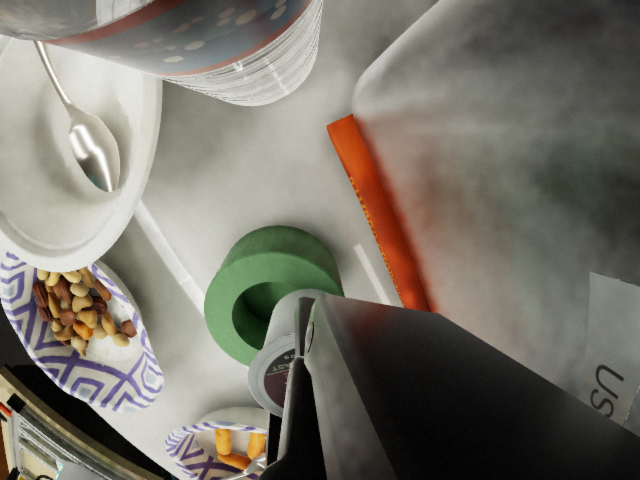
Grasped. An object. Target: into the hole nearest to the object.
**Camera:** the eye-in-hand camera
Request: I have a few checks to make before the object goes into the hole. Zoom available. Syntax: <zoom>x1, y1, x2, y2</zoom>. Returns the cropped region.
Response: <zoom>170, 200, 450, 480</zoom>
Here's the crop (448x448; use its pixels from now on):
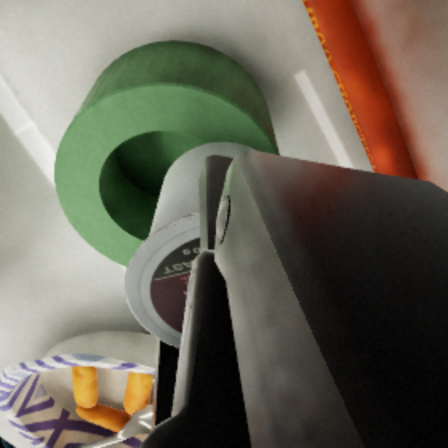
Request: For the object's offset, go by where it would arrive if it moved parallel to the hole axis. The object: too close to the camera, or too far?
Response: Too close
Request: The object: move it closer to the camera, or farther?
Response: Farther
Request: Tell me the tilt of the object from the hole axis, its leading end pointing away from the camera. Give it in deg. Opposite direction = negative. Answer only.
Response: 0
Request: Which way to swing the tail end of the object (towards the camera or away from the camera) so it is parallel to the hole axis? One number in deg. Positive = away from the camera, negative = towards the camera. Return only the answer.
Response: 0
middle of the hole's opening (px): [167, 192]
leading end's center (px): [221, 191]
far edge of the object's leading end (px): [217, 236]
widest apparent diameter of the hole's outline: 139 px
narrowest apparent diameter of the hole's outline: 114 px
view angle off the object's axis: 34 degrees
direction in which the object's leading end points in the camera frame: [-0.09, -0.33, 0.94]
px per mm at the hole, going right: 3.2
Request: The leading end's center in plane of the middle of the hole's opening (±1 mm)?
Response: yes
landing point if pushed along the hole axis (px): [221, 189]
